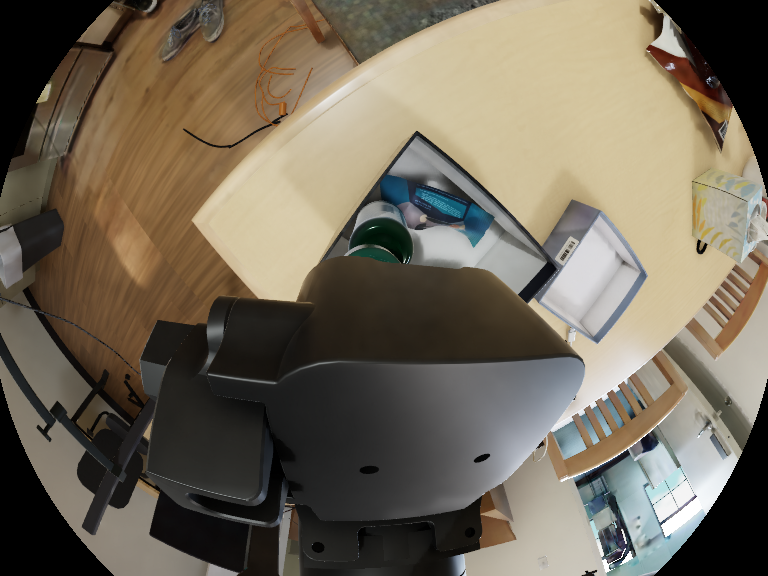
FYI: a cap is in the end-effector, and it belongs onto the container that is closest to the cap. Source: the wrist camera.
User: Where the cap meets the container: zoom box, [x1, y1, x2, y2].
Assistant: [320, 220, 430, 330]
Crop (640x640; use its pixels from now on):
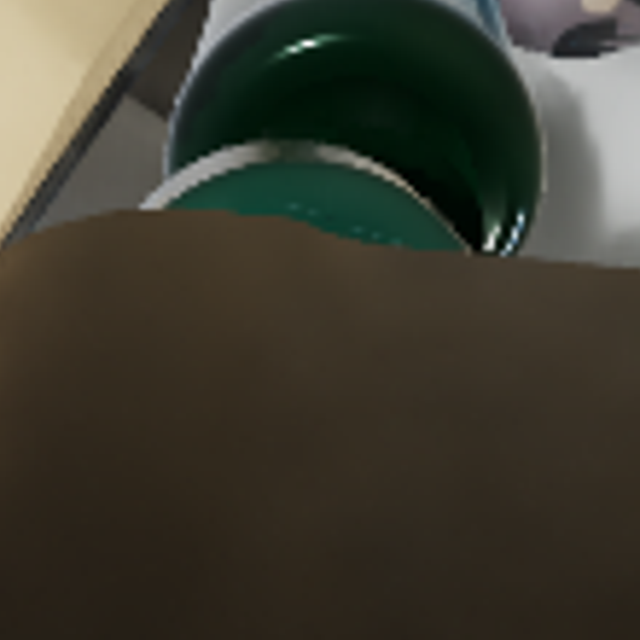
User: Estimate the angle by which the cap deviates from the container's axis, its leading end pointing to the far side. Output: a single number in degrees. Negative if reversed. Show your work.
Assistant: Leading end at [282, 324]
10 mm back along its center line: [290, 348]
If it were straight, that would be at [278, 367]
The difference has a component of 17.8 px to the near side
At about 8.93 px/mm, that's 17.8 / 8.93 = 2.0 mm
Its rear end leans asin(2.0 / 10) = 12° that way, so its leading end points to the far side
Answer: 12
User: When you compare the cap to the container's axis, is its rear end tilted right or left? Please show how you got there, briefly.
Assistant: Leading end at [282, 324]
10 mm back along its center line: [290, 348]
If it were straight, that would be at [278, 367]
The difference has a component of 11.0 px right
At about 9.99 px/mm, that's 11.0 / 9.99 = 1.1 mm
Its rear end leans asin(1.1 / 10) = 6° that way, so its leading end points left
Answer: right
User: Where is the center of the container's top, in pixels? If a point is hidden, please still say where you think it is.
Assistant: [355, 250]
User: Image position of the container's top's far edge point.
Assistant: [349, 368]
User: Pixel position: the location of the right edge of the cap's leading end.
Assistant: [466, 326]
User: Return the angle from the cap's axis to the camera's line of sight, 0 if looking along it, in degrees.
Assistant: 15
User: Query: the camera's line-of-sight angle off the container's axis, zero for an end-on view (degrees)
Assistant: 23
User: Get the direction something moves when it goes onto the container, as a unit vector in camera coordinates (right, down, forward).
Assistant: [-0.01, -0.47, 0.88]
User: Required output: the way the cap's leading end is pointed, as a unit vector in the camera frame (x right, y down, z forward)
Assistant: [-0.13, -0.29, 0.95]
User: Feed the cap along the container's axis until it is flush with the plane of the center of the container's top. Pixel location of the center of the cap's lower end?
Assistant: [289, 249]
